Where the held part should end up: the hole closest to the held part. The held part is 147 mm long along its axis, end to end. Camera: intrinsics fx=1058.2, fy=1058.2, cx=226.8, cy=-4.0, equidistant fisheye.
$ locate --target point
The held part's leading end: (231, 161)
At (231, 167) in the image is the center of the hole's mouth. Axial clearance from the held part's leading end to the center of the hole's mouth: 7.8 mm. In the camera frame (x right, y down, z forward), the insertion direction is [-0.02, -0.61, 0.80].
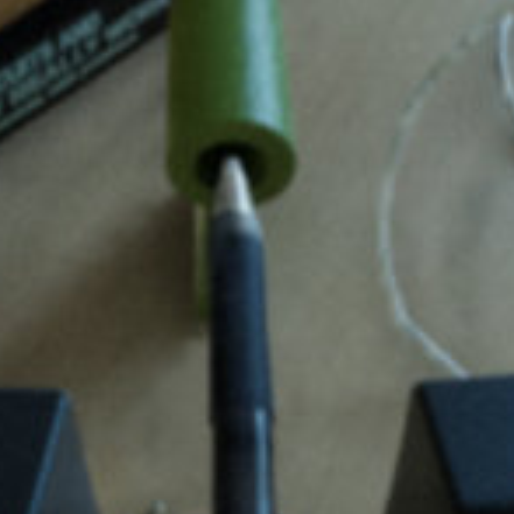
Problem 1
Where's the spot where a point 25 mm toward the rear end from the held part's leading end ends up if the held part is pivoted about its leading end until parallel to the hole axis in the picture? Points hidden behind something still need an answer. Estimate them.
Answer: (235, 260)
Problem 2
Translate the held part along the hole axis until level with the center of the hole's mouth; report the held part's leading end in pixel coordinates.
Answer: (230, 134)
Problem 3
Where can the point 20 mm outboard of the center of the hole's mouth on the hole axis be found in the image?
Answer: (234, 241)
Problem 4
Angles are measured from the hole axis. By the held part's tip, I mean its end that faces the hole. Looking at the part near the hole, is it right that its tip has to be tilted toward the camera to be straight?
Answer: No
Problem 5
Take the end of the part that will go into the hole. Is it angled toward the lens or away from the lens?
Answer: Toward the lens
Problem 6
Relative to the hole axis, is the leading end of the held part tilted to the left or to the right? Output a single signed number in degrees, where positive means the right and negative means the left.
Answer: 0.9
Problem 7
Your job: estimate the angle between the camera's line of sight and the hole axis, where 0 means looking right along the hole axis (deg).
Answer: 46.6
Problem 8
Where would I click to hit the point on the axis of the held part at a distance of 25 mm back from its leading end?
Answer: (233, 263)
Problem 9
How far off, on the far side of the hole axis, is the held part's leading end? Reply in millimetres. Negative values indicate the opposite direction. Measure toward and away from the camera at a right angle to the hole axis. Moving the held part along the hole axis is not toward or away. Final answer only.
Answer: -9.9
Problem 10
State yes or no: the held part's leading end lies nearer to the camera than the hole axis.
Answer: Yes
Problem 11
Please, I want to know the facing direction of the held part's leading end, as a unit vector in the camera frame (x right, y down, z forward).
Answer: [-0.01, -0.63, 0.77]
